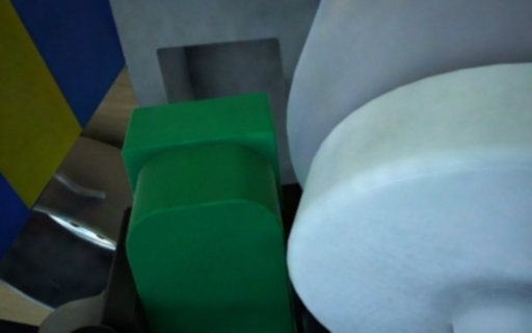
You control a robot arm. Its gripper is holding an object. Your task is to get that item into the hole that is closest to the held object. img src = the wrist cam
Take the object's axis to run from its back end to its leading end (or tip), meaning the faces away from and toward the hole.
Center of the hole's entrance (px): (235,151)
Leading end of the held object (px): (219,211)
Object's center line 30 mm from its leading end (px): (221,295)
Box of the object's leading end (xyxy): [131, 91, 290, 308]
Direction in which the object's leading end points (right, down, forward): [-0.08, -0.52, 0.85]
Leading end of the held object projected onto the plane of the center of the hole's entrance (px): (235,163)
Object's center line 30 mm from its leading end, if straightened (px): (192,293)

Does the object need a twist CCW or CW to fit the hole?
It needs a 2° twist CCW.

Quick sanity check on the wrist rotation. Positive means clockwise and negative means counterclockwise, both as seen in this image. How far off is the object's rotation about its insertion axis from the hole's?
2°

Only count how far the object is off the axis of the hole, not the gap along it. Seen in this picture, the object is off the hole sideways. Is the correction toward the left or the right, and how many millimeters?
Toward the left, 1 mm

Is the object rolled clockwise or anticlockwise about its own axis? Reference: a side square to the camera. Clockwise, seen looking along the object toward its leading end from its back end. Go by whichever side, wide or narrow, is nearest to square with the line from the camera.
Anticlockwise

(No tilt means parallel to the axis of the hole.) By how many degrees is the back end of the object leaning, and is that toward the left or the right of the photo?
12°, toward the right.

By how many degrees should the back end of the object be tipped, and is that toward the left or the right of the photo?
12°, toward the left.

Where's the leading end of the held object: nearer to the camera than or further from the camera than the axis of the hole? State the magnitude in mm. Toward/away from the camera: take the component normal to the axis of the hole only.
Further, 4 mm

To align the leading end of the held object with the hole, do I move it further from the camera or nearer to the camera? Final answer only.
Nearer
